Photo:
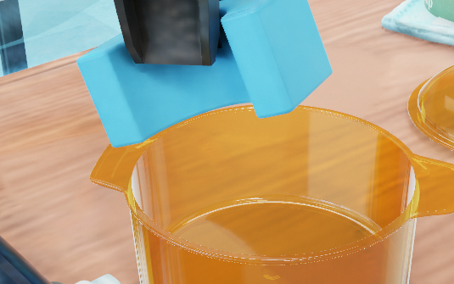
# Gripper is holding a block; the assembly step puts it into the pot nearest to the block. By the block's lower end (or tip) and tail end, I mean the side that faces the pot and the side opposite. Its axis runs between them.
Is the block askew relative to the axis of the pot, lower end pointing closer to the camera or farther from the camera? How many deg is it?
Closer, 13°

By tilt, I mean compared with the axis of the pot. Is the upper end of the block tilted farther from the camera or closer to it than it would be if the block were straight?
farther

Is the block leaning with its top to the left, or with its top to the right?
Top to the left

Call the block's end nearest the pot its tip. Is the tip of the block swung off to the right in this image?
Yes.

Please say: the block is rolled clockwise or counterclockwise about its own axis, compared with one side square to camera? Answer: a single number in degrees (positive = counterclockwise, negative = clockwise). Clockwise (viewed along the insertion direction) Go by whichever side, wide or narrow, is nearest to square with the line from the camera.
-36

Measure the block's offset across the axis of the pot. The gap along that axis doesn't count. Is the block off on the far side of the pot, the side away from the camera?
Yes

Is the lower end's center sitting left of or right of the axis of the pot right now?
Left

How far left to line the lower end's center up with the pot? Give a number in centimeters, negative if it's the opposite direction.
-1.47

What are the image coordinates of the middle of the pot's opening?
(271, 170)

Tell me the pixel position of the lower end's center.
(220, 112)

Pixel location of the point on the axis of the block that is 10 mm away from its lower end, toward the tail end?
(208, 81)

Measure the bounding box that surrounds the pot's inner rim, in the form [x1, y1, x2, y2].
[131, 106, 414, 254]

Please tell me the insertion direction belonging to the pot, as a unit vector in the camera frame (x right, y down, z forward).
[0.05, 0.89, 0.46]

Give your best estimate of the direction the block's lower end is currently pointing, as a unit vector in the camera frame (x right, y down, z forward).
[0.36, 0.91, 0.22]

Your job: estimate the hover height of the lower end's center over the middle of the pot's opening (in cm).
1.80 cm

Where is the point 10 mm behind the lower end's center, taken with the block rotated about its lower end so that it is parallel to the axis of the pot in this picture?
(219, 81)

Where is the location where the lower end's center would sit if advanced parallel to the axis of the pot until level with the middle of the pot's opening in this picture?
(222, 164)

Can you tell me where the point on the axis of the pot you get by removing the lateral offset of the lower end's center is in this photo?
(270, 117)

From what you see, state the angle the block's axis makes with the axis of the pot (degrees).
23°
